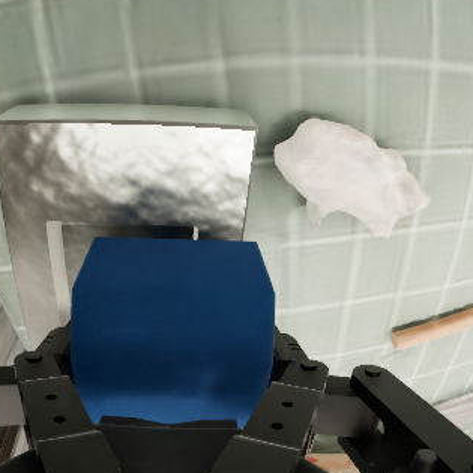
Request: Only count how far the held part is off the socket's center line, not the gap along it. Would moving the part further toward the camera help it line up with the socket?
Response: No
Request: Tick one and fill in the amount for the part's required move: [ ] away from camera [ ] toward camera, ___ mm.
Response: Away from camera, 6.6 mm
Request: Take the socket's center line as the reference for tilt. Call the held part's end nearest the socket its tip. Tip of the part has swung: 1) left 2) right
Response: 2
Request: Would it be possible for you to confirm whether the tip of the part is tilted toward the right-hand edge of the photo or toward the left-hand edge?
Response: It is tilted toward the right-hand edge.
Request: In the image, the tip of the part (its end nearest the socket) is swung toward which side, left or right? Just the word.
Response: right
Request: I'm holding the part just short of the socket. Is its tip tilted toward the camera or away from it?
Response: Away from the camera.
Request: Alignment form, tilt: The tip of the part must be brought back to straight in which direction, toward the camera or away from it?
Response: The tip must be brought back 4° toward the camera.
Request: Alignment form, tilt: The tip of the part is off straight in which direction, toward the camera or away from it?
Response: The tip is off straight by 4° away from the camera.
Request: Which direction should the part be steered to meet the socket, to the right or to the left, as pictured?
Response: It should be steered to the left.
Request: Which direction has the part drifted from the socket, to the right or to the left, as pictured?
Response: It has drifted to the right.
